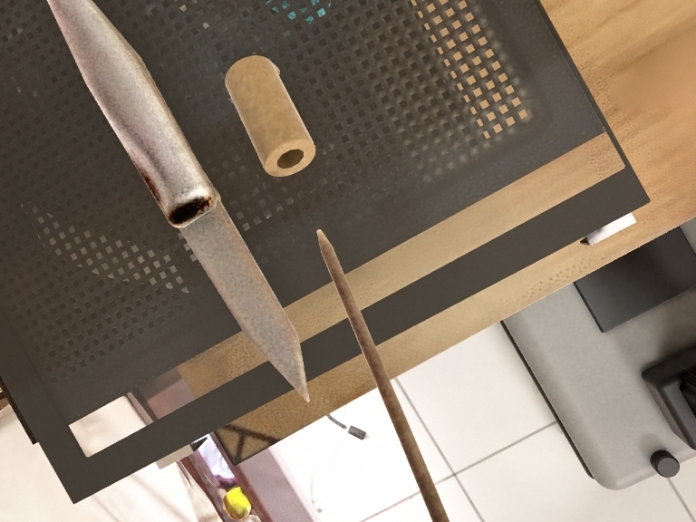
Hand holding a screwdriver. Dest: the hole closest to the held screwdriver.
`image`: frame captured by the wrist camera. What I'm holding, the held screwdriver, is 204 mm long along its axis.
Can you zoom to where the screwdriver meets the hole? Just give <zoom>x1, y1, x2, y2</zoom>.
<zoom>210, 90, 430, 310</zoom>
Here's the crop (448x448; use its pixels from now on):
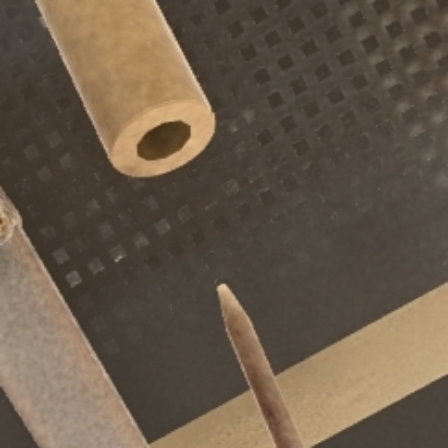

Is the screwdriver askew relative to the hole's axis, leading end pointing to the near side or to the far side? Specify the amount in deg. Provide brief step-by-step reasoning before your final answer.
If it were straight, the screwdriver would be seen about 64° from end-on
It's seen about 55° from end-on
Its back end leans 64 - 55 = 9° to the near side, so its leading end points to the far side
So: Far side, 9 degrees

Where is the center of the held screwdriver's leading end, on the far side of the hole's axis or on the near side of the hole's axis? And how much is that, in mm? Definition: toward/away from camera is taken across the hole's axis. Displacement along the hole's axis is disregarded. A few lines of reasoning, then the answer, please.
Leading end at [221, 287], hole at [163, 141]
Gap along the axis ≈ 25.6 mm
Pushed straight in, it lands at [163, 168]
Its miss has a component of 24.4 px to the far side
Scale that way ≈ 3.22 px/mm
Offset = 24.4 / 3.22 = 7.6 mm
So: Far side, 7.6 mm

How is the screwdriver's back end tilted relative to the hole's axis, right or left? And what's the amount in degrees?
Left, 3 degrees

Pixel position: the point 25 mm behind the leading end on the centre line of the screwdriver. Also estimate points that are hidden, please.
[273, 409]

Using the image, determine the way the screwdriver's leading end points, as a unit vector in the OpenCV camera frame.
[-0.34, -0.79, 0.51]

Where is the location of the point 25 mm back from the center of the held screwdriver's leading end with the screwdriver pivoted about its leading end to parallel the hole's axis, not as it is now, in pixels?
[284, 415]

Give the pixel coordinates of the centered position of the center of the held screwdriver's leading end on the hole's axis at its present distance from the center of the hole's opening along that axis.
[224, 263]
